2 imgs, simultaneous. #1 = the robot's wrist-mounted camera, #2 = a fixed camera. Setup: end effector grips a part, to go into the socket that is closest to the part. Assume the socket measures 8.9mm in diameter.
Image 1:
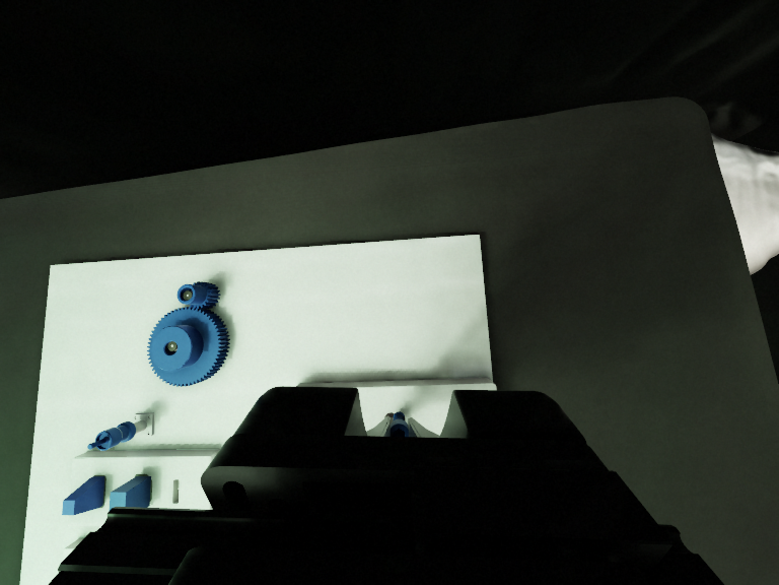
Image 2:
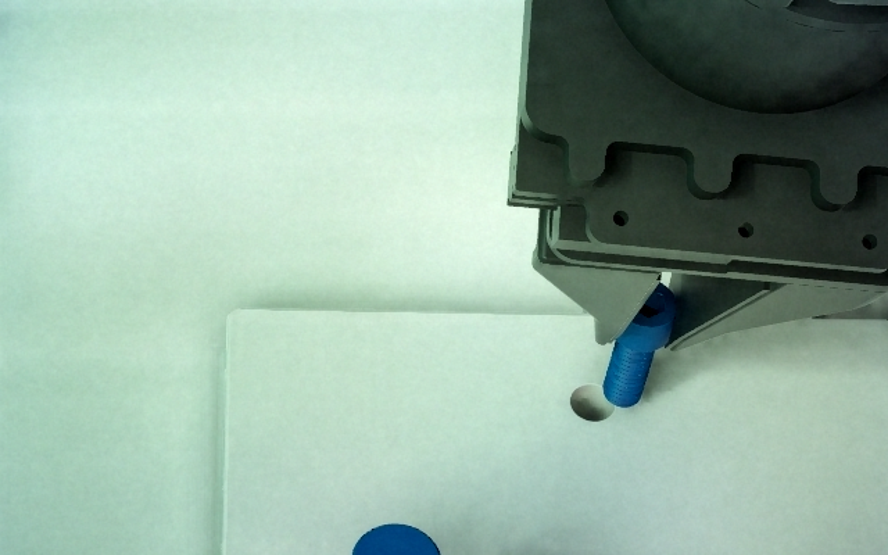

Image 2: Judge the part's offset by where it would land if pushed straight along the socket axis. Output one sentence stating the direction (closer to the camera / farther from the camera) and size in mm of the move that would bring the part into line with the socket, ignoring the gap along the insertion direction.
Move it 3.3 mm closer to the camera.
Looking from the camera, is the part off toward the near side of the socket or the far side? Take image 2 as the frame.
Far side
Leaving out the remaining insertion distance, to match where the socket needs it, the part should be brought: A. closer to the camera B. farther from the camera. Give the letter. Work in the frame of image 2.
A
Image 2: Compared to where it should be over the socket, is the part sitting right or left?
right
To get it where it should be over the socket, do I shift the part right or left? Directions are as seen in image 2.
left
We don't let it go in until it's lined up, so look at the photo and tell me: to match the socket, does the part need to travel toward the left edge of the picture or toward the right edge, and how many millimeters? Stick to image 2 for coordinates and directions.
Toward the left edge, 5.2 mm
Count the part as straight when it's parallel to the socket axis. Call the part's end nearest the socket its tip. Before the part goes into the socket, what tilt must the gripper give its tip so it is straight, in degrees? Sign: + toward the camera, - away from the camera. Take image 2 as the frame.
-4°
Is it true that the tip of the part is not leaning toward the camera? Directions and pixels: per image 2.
No
